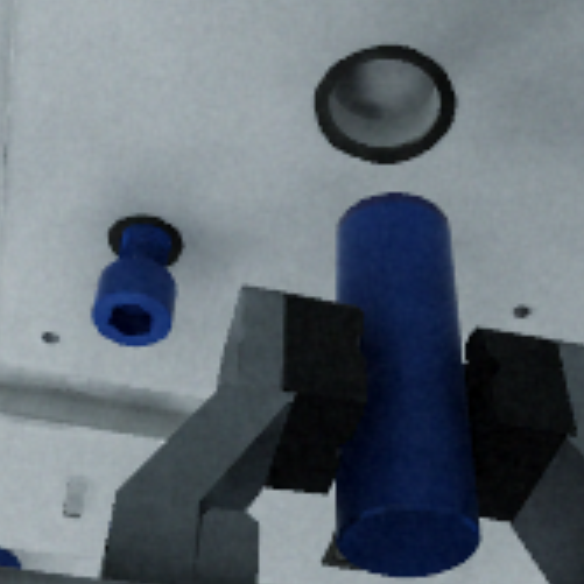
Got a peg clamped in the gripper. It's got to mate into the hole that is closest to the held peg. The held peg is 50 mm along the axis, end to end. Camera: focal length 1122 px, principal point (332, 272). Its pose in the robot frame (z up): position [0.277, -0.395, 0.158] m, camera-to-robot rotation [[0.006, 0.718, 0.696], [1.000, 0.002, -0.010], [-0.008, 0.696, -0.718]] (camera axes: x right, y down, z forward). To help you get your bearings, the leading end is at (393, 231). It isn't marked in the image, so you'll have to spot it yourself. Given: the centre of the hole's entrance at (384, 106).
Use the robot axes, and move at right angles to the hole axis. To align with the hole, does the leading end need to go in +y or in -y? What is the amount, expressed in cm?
0.1 cm -y
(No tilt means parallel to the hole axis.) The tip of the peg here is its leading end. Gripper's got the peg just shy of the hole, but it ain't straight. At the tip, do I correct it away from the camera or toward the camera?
Away
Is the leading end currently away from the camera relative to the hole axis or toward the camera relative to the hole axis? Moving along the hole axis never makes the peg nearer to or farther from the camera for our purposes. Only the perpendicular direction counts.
away
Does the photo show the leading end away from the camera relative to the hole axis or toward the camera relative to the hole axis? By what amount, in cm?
0.5 cm away
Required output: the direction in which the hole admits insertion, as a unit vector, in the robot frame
[0.00, 0.00, -1.00]
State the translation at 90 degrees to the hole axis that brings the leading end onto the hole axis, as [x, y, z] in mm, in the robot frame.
[-4.9, -0.7, 0.0]
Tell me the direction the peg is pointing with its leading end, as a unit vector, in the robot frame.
[-0.05, 0.00, -1.00]
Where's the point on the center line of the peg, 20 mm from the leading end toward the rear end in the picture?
(398, 340)
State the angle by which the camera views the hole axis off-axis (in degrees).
36
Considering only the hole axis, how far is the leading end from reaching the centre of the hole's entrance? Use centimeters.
2.3 cm
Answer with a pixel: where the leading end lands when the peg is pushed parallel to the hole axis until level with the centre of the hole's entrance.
(388, 132)
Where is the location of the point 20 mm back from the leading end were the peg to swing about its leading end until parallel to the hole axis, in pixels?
(397, 335)
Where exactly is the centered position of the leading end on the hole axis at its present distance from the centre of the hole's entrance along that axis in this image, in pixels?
(388, 205)
